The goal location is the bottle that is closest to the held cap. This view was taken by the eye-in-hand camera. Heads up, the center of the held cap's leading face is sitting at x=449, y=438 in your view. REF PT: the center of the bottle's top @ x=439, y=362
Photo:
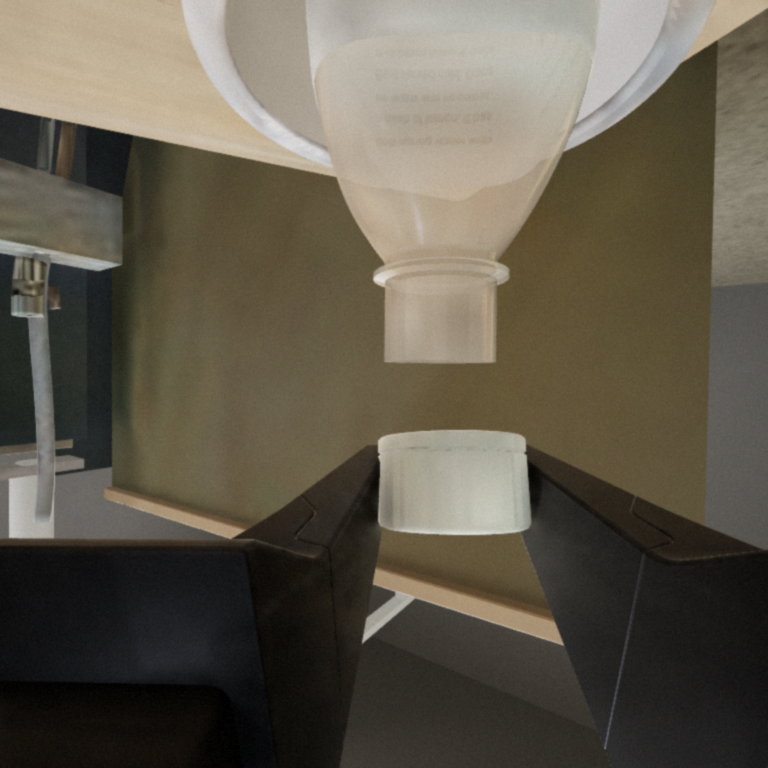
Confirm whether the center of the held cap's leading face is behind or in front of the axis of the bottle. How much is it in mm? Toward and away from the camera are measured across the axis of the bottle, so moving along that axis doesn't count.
Can't tell exactly from this view: somewhere between 13 mm in front and 14 mm behind. A closer look or another angle would help.
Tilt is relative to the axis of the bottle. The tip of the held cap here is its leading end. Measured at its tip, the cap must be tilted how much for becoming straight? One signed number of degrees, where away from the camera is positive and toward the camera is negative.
-14°
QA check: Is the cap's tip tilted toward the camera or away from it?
The tip is tilted 14° away from the camera.
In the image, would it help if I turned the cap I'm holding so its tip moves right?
Yes
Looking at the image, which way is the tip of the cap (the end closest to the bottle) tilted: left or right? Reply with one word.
left
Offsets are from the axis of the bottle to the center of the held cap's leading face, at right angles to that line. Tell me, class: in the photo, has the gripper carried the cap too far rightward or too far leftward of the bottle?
It has carried it too far rightward.
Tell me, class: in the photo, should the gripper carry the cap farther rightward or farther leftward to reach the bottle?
It should carry it farther leftward.
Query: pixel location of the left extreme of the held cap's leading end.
x=378, y=439
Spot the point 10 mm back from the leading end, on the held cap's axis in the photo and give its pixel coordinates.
x=451, y=484
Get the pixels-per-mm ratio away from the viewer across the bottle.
0.2
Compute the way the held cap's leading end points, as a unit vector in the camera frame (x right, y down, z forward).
[0.00, -0.97, 0.23]
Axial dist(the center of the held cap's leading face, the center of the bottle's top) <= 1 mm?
No
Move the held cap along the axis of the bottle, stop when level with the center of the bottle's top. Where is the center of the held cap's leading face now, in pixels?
x=450, y=362
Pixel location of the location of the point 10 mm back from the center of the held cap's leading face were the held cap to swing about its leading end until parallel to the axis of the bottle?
x=449, y=483
